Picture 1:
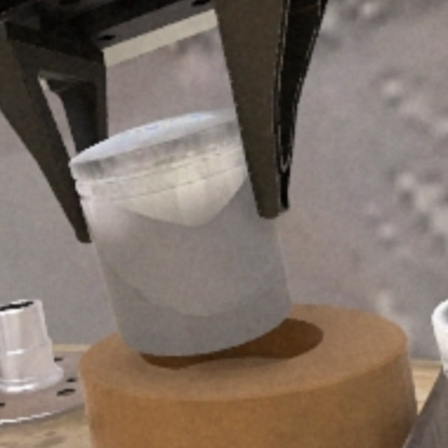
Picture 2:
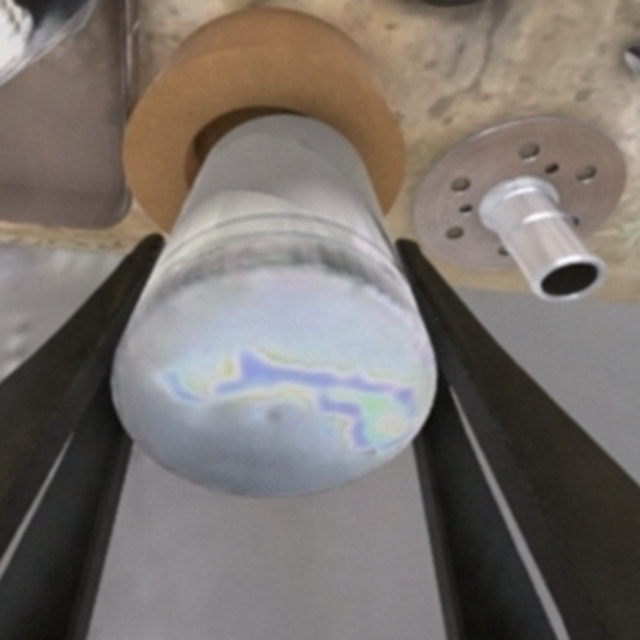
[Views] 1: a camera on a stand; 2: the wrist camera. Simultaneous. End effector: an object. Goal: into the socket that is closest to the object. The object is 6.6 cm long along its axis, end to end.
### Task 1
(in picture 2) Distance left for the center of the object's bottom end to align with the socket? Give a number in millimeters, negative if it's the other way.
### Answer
6.7
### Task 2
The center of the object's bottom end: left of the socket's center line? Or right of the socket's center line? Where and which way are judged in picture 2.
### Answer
Right
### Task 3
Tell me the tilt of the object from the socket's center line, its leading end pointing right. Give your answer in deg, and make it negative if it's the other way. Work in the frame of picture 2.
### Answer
0
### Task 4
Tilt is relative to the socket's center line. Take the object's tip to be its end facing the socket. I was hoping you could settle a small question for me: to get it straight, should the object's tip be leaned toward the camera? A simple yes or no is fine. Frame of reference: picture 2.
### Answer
Yes
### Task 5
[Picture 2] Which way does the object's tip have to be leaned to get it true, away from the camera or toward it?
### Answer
Toward
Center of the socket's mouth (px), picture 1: (226, 340)
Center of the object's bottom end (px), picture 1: (201, 313)
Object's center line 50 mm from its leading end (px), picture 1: (166, 172)
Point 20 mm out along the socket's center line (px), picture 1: (217, 281)
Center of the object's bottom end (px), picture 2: (283, 195)
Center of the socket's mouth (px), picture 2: (265, 176)
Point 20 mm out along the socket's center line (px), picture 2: (261, 221)
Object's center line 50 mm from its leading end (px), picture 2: (281, 338)
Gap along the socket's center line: 9.6 mm
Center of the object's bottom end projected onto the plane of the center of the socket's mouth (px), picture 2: (284, 175)
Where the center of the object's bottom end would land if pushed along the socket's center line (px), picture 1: (206, 341)
